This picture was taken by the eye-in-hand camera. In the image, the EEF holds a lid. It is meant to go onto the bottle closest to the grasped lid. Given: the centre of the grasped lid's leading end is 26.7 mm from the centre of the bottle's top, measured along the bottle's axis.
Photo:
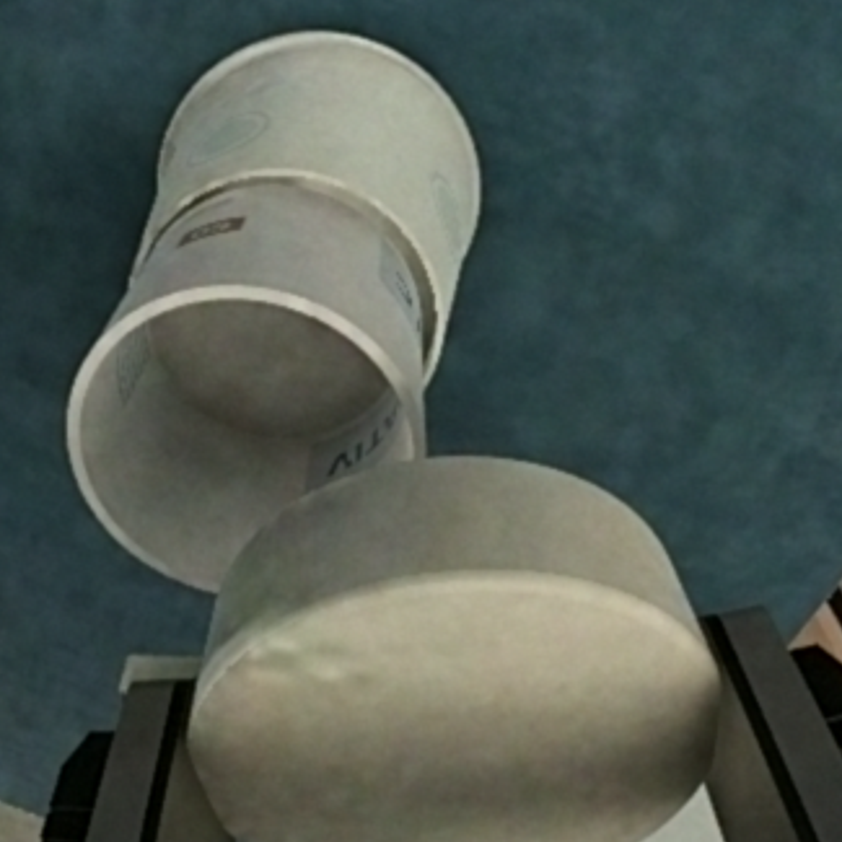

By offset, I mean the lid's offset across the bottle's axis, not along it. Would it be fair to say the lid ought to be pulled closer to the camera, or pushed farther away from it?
pulled
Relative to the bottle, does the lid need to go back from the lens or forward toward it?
Forward toward the lens, 6 mm.
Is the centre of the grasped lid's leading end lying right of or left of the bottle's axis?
right
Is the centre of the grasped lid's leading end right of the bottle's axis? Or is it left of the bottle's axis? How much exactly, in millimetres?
right, 27 mm
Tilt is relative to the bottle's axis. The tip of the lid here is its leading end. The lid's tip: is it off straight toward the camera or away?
Toward, by 4°.
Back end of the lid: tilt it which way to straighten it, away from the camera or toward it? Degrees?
Toward the camera, 4°
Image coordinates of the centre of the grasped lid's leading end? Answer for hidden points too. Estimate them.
(448,642)
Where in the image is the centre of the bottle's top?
(242,456)
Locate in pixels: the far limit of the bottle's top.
(240,598)
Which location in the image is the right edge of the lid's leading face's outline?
(670,644)
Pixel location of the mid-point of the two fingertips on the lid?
(457,735)
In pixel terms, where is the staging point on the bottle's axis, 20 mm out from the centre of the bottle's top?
(220,546)
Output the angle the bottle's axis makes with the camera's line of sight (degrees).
33 deg
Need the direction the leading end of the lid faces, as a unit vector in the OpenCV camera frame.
[-0.06, -0.43, 0.90]
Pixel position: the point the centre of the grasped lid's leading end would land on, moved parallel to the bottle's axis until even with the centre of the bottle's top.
(438,511)
